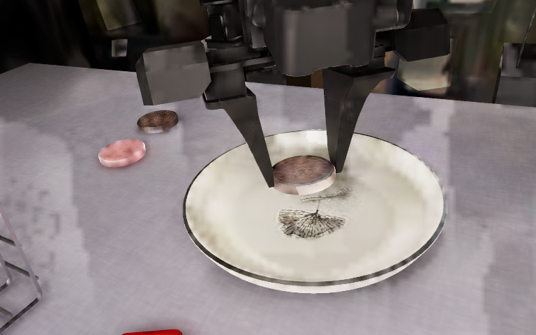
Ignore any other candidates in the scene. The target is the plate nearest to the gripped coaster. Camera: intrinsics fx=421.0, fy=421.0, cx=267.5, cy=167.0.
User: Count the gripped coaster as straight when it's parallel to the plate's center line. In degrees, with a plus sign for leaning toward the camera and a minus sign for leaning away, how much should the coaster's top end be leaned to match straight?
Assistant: +4°
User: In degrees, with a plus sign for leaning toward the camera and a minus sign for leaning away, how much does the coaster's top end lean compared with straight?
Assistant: -4°
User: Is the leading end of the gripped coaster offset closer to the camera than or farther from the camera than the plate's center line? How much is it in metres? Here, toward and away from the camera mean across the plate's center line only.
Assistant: Farther, 0.0084 m
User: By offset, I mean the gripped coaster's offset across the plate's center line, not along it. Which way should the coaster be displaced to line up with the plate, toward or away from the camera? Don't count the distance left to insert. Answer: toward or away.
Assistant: toward
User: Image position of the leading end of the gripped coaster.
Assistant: [302, 178]
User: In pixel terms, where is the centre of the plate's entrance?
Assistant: [309, 188]
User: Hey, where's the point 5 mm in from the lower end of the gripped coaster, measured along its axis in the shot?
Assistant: [301, 172]
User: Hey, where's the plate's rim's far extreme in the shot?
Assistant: [305, 131]
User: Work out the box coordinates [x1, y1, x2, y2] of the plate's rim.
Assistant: [186, 131, 441, 280]
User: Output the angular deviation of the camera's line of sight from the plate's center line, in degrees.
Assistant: 55°
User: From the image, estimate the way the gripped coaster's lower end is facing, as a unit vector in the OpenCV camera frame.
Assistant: [0.11, 0.88, 0.47]
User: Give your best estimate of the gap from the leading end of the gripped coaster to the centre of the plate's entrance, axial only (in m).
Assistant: 0.0029 m
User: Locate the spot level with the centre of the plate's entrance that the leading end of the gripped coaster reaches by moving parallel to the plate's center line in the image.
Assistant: [302, 181]
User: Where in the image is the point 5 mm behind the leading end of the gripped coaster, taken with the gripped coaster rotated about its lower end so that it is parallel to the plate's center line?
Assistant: [302, 172]
